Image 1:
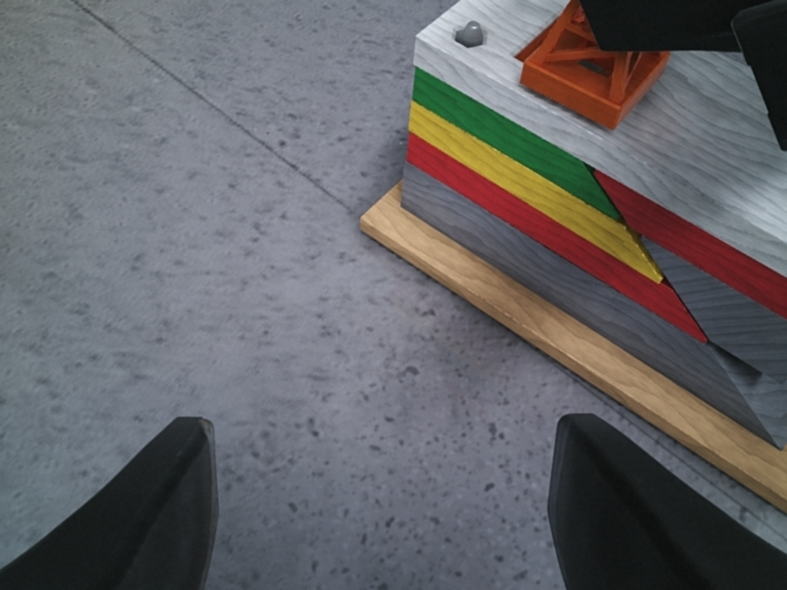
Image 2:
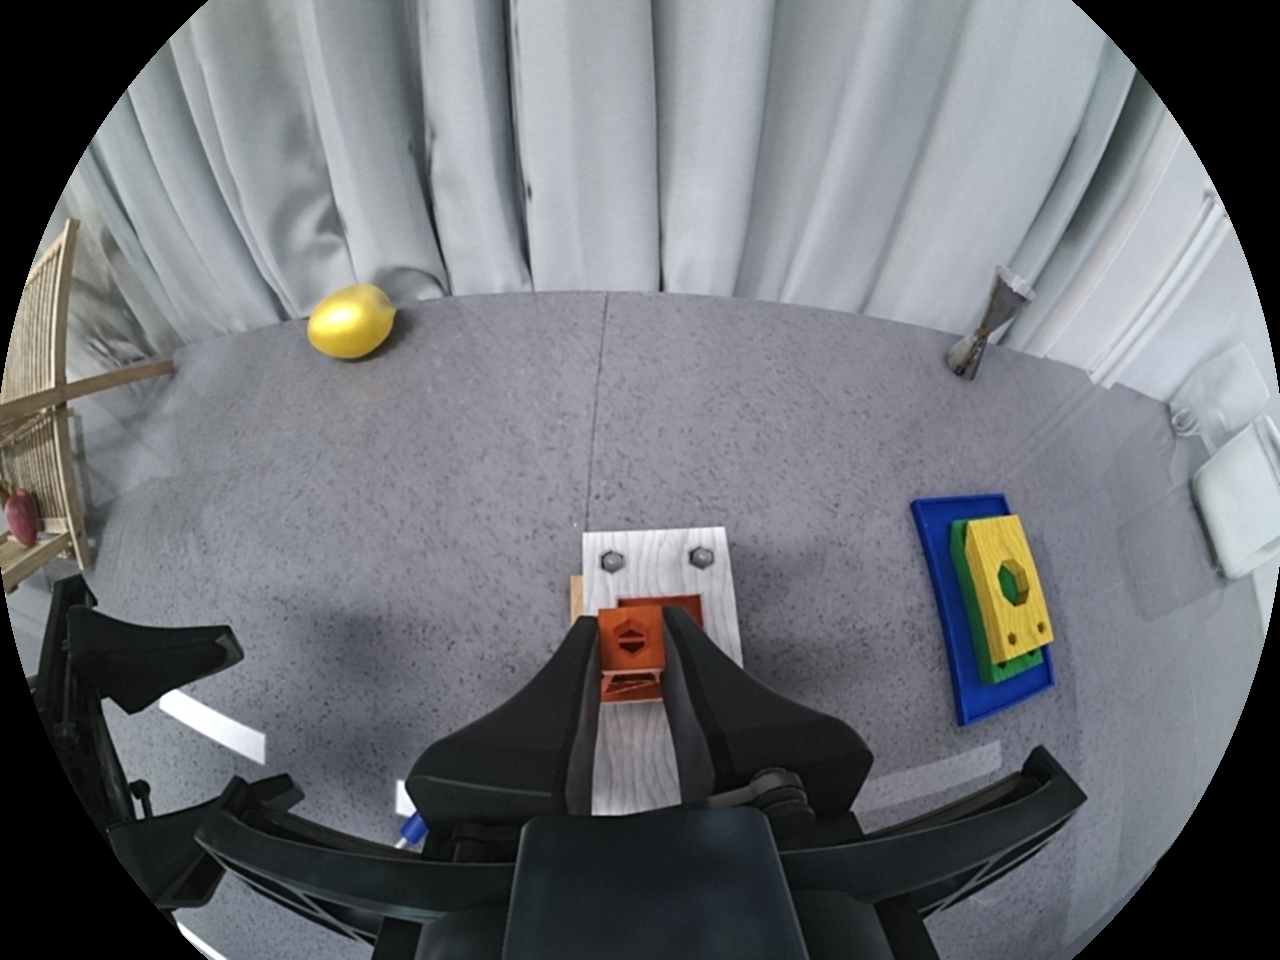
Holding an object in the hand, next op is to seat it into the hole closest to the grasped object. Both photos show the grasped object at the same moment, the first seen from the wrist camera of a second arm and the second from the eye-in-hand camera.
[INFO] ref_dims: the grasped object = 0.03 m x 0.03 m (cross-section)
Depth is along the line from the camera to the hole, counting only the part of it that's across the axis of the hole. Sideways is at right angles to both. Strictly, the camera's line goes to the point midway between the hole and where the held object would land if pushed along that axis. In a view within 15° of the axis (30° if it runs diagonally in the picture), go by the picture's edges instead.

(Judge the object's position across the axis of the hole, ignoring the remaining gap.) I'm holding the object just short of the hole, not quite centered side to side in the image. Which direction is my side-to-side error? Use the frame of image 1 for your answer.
Rightward.

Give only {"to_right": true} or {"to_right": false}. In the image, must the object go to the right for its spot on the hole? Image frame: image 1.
{"to_right": false}

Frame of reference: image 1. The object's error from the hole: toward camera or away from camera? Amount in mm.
Toward camera, 13.7 mm.

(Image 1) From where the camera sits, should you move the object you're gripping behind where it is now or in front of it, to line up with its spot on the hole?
Behind

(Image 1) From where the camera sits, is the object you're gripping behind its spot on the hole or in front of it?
In front

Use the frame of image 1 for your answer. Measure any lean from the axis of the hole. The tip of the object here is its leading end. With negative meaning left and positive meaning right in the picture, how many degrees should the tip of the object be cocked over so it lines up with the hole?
-1.8°
